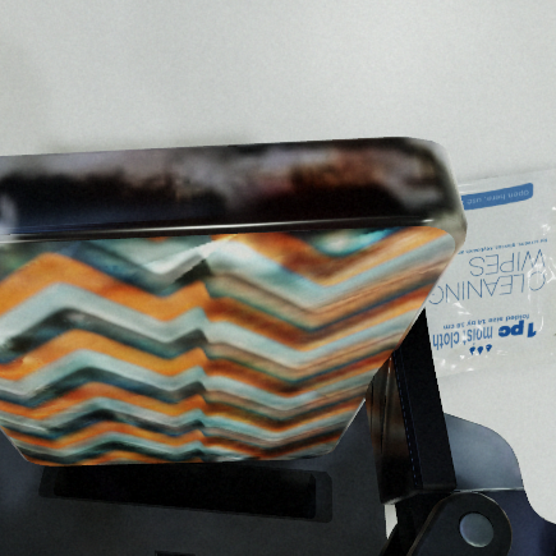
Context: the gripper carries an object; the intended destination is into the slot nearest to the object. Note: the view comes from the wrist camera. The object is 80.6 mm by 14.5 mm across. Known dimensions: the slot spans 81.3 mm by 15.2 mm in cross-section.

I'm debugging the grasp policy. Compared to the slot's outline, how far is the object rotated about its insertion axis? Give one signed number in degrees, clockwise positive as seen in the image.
-7.5°

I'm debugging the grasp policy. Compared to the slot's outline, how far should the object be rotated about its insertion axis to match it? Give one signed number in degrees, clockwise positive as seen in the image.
7.5°

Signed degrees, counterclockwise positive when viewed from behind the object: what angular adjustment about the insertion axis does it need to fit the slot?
-7.5

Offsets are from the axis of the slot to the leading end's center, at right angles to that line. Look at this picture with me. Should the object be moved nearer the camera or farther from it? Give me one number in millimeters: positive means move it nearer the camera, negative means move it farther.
-2 mm

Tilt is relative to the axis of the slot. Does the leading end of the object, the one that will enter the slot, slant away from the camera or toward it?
away

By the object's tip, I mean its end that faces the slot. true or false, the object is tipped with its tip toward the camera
false
